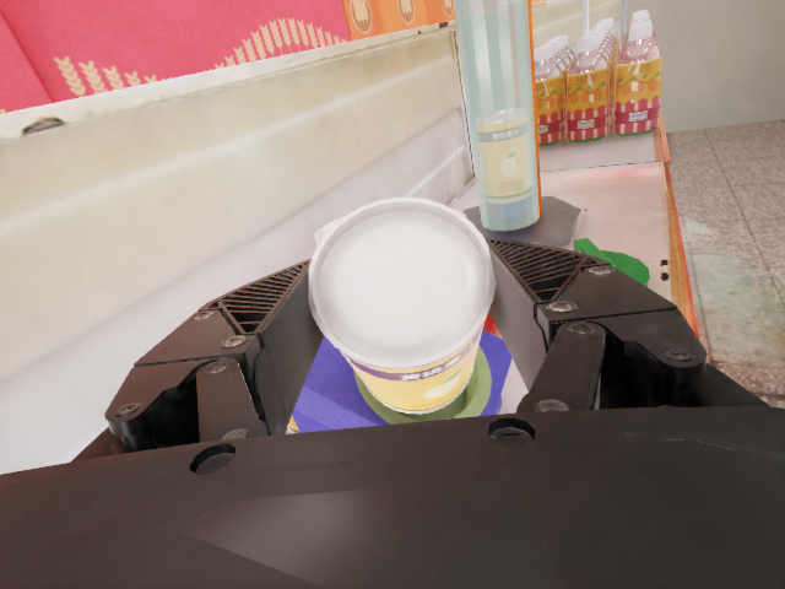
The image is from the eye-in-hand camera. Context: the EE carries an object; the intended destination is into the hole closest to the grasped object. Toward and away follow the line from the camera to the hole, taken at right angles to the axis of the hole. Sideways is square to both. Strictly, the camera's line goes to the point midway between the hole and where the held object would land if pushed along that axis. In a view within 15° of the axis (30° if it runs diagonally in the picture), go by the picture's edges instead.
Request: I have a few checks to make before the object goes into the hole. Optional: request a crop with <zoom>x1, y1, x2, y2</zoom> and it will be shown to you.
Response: <zoom>270, 140, 640, 510</zoom>
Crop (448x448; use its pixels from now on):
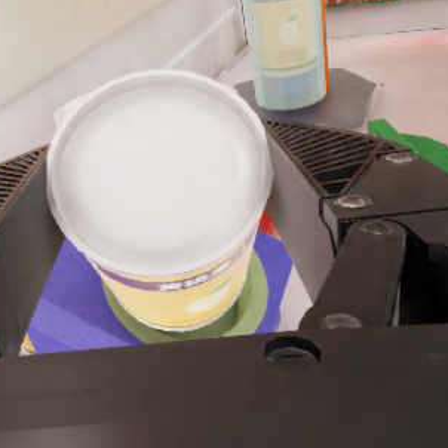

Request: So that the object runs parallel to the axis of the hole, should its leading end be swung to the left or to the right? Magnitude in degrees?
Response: Left, 8°

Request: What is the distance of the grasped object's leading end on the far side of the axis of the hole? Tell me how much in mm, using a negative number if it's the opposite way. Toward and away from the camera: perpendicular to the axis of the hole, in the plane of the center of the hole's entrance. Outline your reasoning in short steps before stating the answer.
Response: Leading end at [176, 259], hole at [185, 274]
Gap along the axis ≈ 19.8 mm
Pushed straight in, it lands at [167, 281]
Its miss has a component of 14.2 px nearer to the camera
Scale that way ≈ 1.83 px/mm
Offset = 14.2 / 1.83 = 7.8 mm
So: -7.8

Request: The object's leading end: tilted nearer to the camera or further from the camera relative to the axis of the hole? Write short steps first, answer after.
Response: Leading end at [176, 259]
50 mm back along its center line: [167, 219]
If it were straight, that would be at [205, 187]
The difference has a component of 37.5 px nearer to the camera
At about 2.17 px/mm, that's 37.5 / 2.17 = 17.3 mm
Its back end leans asin(17.3 / 50) = 20° that way, so its leading end points further from the camera
So: Further

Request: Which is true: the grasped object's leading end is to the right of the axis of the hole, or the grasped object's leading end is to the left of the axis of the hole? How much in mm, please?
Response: Left, 6.6 mm

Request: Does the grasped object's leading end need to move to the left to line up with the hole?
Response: No
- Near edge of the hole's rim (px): [161, 333]
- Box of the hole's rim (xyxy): [118, 218, 252, 339]
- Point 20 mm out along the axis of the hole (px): [196, 251]
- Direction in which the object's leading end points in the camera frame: [0.11, 0.41, 0.91]
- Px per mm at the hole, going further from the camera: 1.8
